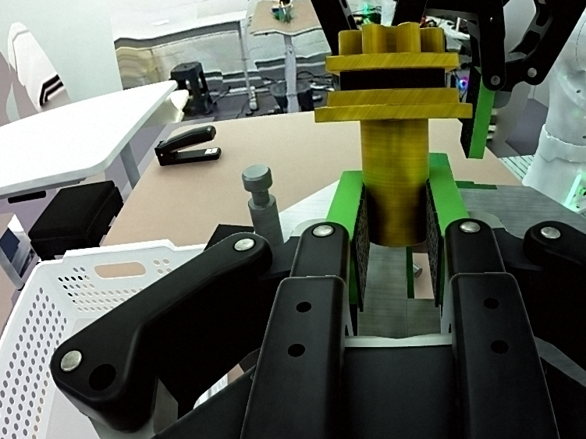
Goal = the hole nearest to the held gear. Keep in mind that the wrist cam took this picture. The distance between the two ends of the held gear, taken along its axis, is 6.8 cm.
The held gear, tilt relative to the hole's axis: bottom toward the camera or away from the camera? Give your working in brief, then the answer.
If it were straight, the held gear would be seen about 49° from end-on
It's seen about 67° from end-on
Its top leans 67 - 49 = 18° away from the camera, so its bottom points toward the camera
So: Toward
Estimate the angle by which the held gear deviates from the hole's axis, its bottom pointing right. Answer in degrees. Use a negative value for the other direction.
+7
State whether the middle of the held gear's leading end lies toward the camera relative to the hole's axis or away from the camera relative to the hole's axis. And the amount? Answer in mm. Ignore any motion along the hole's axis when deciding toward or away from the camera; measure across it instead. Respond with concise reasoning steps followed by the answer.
Bottom at [397, 234], hole at [453, 261]
Gap along the axis ≈ 13.3 mm
Pushed straight in, it lands at [395, 261]
Its miss has a component of 8.3 px toward the camera
Scale that way ≈ 1.86 px/mm
Offset = 8.3 / 1.86 = 4.5 mm
So: 4.5 mm toward
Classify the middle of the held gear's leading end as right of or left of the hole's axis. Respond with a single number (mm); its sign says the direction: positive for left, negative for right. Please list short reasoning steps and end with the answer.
Bottom at [397, 234], hole at [453, 261]
Gap along the axis ≈ 13.3 mm
Pushed straight in, it lands at [395, 261]
Its miss has a component of 57.6 px left
Scale that way ≈ 2.65 px/mm
Offset = 57.6 / 2.65 = 21.7 mm
So: +21.7
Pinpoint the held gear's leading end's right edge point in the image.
[429, 235]
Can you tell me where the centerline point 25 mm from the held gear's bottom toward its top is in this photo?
[395, 164]
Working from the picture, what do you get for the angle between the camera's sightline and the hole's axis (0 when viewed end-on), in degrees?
46
